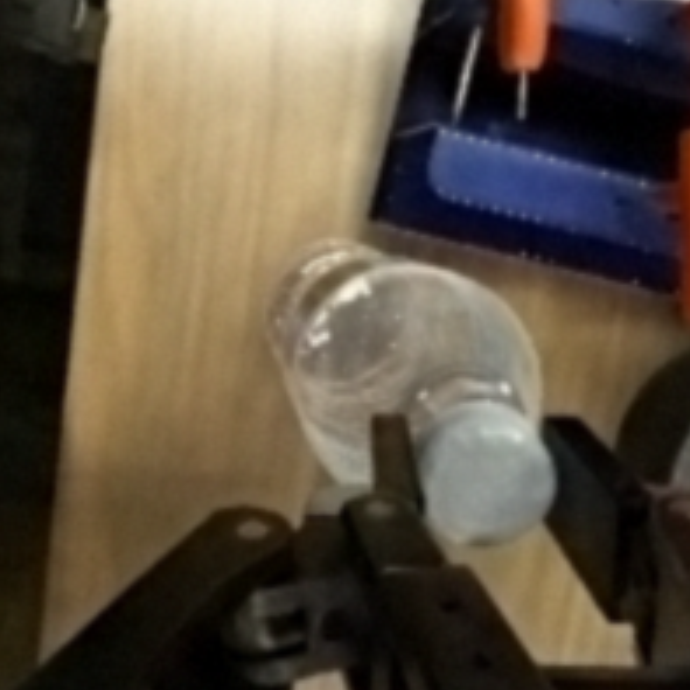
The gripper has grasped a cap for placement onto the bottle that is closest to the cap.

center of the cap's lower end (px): (475, 460)
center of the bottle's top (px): (476, 437)
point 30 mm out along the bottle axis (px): (533, 491)
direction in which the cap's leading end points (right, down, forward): [-0.01, -0.33, 0.94]
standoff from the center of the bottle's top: 6 mm
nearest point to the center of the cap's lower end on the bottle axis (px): (486, 447)
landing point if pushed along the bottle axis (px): (465, 450)
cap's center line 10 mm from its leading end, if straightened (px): (492, 478)
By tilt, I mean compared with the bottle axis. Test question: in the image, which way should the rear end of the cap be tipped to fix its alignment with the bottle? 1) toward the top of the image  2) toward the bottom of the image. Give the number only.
1
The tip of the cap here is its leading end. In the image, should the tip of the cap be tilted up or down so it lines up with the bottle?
down
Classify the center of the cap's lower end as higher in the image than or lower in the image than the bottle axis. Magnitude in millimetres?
lower, 3 mm
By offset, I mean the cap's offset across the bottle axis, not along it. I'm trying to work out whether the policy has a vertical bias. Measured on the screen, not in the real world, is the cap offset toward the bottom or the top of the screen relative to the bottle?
Bottom
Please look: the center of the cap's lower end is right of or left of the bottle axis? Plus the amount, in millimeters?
left, 2 mm
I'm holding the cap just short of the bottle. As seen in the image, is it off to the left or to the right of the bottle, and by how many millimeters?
To the left, 2 mm
